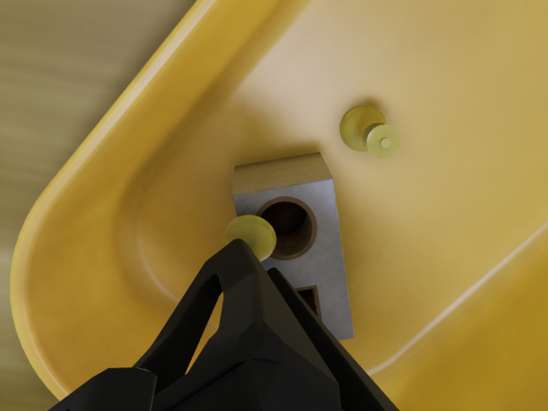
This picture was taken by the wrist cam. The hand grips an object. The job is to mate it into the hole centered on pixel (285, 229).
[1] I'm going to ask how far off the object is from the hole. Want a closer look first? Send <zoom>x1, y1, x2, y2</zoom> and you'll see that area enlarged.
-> <zoom>90, 100, 320, 330</zoom>
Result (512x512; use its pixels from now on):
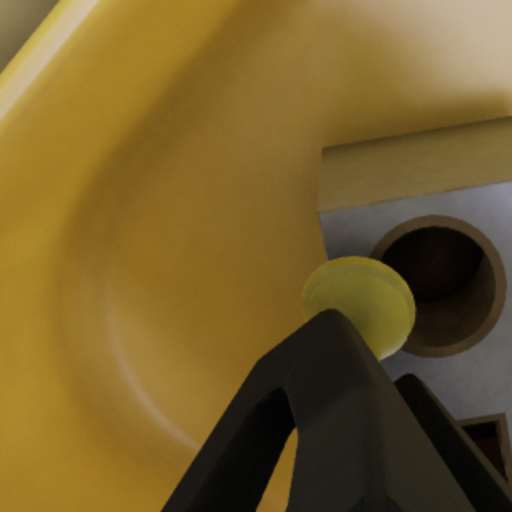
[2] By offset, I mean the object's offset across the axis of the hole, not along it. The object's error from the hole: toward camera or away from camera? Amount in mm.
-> Toward camera, 2 mm.
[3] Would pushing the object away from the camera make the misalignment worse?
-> No
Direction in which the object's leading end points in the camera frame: [0.06, -0.61, 0.79]
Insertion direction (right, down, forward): [-0.04, -0.32, 0.95]
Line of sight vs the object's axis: 40.8°
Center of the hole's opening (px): (434, 287)
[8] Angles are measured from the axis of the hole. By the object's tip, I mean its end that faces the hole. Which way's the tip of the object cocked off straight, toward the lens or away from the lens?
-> Toward
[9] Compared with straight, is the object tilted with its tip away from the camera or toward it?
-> It's tilted with its tip toward the camera.
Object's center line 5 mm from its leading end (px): (355, 325)
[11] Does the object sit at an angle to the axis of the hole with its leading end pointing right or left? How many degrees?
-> 7.4° right
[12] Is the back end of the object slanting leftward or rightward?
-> It slants leftward.
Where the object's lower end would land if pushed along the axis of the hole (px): (358, 283)
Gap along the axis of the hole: 8 mm
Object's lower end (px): (359, 302)
